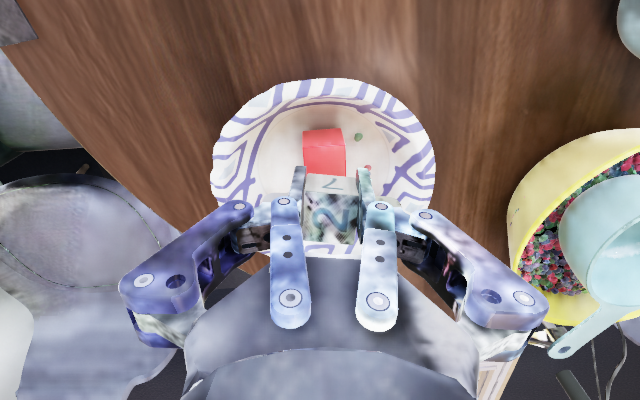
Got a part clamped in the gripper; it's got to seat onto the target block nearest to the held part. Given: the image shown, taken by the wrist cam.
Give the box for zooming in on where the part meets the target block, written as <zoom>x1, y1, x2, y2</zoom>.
<zoom>230, 70, 430, 270</zoom>
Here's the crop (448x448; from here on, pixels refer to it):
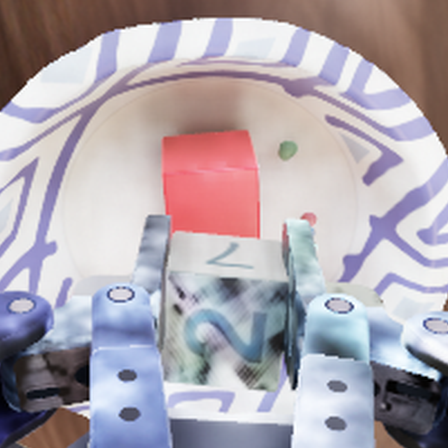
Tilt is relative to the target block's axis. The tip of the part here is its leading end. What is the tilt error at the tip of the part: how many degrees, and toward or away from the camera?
11.1° away from the camera
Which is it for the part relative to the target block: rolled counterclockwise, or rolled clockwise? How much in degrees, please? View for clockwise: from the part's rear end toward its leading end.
8.5 degrees clockwise
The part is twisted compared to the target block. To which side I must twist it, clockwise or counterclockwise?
Counterclockwise
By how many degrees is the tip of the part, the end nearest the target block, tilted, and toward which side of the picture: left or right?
3.4° to the right
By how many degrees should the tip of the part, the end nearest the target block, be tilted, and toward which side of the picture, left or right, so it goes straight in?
3.4° to the left
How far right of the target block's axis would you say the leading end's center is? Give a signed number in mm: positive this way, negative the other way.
1
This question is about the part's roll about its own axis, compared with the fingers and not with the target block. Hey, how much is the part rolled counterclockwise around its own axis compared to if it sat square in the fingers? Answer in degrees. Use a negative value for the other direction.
-2.5
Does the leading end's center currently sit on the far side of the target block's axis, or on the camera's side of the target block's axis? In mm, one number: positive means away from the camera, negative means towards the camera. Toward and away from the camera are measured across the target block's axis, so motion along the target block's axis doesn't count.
-5
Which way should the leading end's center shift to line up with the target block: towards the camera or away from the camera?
Away
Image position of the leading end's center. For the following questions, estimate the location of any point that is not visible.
(223, 286)
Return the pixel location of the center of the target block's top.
(215, 258)
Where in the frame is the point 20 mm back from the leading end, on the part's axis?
(223, 317)
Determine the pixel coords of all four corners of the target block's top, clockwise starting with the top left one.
(160, 173), (259, 165), (262, 332), (177, 338)
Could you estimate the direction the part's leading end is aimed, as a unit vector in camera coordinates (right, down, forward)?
[0.03, -0.39, 0.92]
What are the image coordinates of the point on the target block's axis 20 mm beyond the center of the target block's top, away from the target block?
(220, 295)
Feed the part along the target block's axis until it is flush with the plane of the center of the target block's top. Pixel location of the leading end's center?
(217, 244)
